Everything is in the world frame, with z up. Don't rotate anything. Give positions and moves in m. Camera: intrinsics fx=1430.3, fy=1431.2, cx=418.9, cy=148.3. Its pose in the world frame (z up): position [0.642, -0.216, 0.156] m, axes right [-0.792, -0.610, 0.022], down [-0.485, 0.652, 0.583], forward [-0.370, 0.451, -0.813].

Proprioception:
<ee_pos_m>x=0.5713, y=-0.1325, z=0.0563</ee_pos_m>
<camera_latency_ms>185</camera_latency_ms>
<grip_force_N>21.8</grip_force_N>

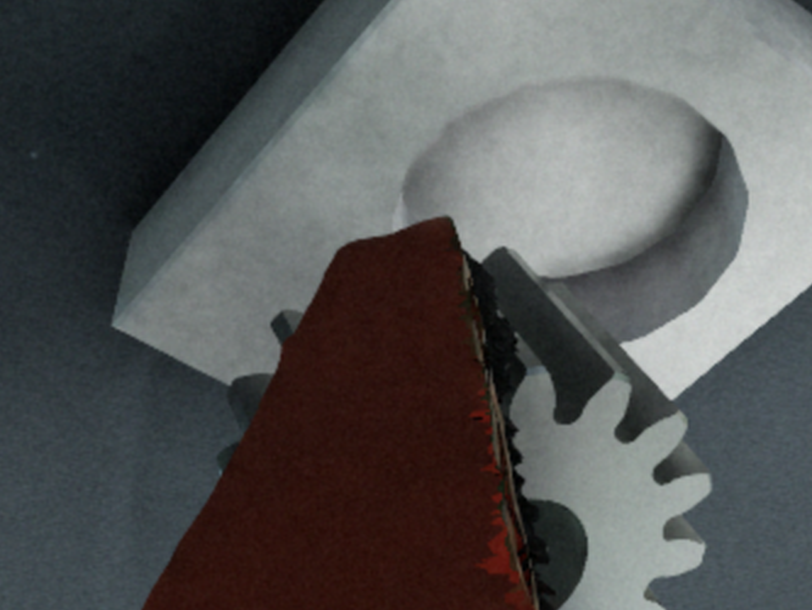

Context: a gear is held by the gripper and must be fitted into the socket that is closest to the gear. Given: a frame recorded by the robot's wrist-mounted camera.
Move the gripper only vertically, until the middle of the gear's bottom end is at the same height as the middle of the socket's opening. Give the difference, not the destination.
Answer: x=0.0000, y=0.0000, z=-0.0301
